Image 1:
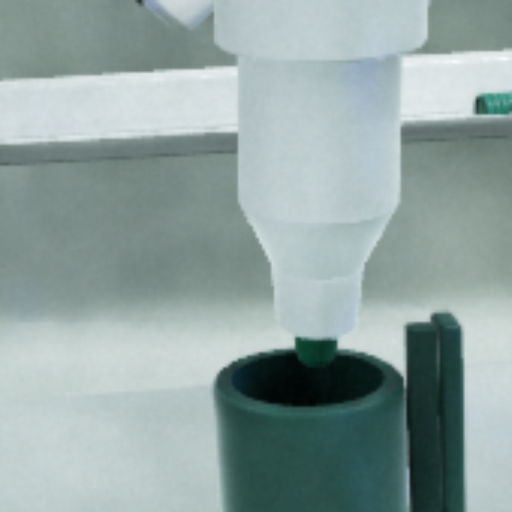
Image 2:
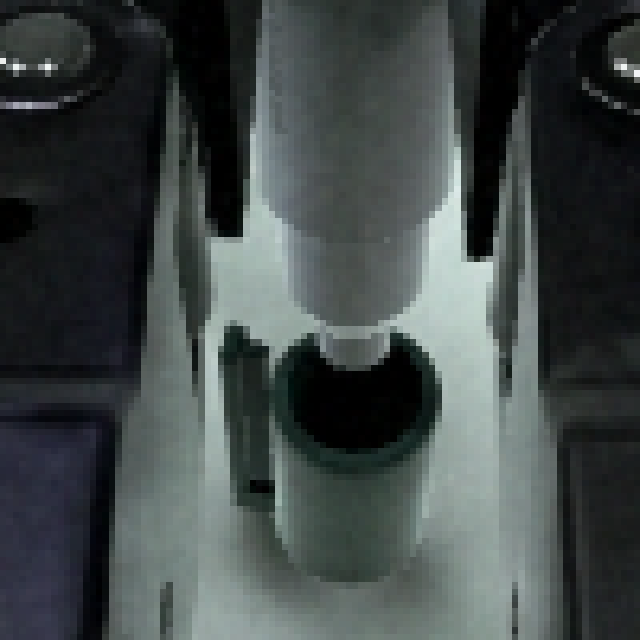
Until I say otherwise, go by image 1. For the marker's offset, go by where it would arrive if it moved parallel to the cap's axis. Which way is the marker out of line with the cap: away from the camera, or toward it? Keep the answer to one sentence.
It is out of line toward the camera.

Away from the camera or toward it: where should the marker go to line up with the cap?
Away from it

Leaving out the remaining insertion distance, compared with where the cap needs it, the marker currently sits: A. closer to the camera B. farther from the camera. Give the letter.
A

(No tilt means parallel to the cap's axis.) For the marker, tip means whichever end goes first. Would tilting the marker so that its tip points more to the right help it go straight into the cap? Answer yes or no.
yes

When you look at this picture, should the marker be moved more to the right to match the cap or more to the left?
left

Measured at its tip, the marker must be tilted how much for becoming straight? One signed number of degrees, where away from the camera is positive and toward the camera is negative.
-5°

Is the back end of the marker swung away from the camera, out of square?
No

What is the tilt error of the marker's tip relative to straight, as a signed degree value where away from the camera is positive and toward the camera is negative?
+5°
